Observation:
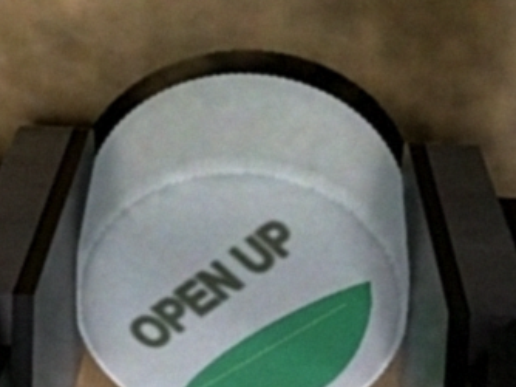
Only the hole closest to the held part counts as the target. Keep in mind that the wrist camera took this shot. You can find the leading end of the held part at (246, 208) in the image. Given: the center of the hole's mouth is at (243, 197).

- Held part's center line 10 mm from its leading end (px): (241, 277)
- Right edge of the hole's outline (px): (413, 191)
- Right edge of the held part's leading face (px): (407, 209)
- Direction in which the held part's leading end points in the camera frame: [0.04, -0.40, 0.92]
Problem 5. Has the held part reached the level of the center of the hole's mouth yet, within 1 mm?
Yes
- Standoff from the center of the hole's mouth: 1.0 mm
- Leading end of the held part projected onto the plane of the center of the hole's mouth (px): (246, 202)
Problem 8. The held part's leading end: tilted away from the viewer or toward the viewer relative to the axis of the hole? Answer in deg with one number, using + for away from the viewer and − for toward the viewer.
-0.9
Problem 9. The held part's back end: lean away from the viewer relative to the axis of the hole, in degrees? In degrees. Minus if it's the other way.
0.9
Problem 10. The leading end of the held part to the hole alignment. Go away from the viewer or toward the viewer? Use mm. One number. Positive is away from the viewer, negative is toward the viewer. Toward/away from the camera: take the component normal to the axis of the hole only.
-0.6
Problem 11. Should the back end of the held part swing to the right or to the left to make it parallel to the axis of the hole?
Right
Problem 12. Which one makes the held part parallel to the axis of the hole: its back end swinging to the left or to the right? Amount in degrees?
3.6 deg right
